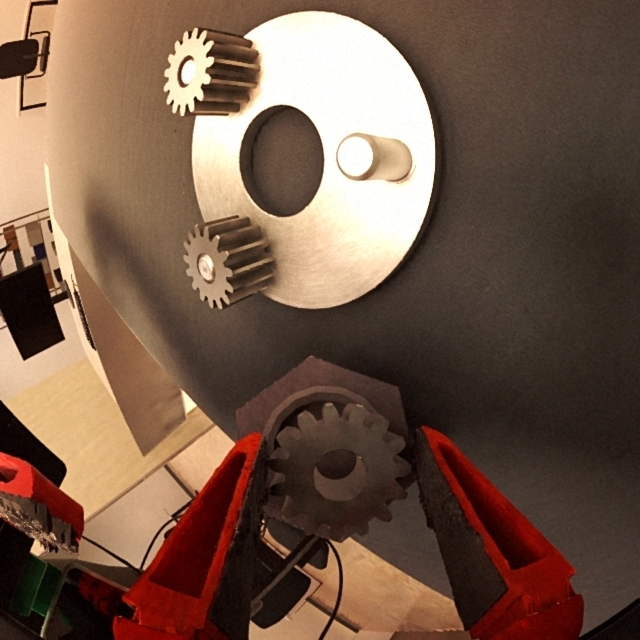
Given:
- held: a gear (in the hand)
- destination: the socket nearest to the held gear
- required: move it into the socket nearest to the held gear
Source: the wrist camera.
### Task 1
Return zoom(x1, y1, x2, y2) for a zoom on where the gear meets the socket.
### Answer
zoom(190, 320, 430, 560)
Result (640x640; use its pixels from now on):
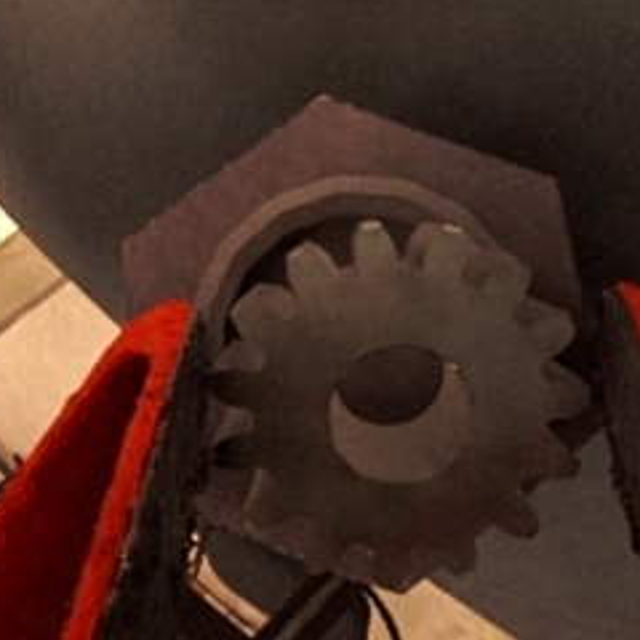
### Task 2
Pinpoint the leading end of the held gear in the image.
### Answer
[388, 372]
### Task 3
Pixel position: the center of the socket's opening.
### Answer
[360, 339]
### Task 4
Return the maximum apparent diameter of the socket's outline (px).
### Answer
307
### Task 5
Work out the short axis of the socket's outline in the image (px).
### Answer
296
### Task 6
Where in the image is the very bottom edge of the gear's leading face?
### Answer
[387, 516]
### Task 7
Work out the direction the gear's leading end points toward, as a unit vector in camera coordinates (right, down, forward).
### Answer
[-0.01, 0.25, 0.97]
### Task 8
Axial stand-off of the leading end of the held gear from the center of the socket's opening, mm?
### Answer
Unclear when looking along the axis: roughly 0 to 10 mm. A look from the side would settle it.
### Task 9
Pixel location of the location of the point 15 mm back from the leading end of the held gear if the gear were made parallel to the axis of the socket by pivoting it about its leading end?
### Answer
[392, 368]
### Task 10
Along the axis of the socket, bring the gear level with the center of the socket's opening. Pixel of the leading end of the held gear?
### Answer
[386, 373]
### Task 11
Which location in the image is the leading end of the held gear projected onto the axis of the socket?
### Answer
[360, 337]
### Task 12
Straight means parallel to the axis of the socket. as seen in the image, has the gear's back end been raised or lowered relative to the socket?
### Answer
it's been lowered.
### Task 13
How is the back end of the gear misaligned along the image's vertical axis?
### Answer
Tilted down
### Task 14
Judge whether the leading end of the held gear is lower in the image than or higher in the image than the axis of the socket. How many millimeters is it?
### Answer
5.0 mm lower
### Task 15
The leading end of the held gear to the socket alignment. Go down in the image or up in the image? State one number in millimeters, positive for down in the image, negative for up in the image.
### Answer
-5.0
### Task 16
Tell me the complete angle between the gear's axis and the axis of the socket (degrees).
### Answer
13
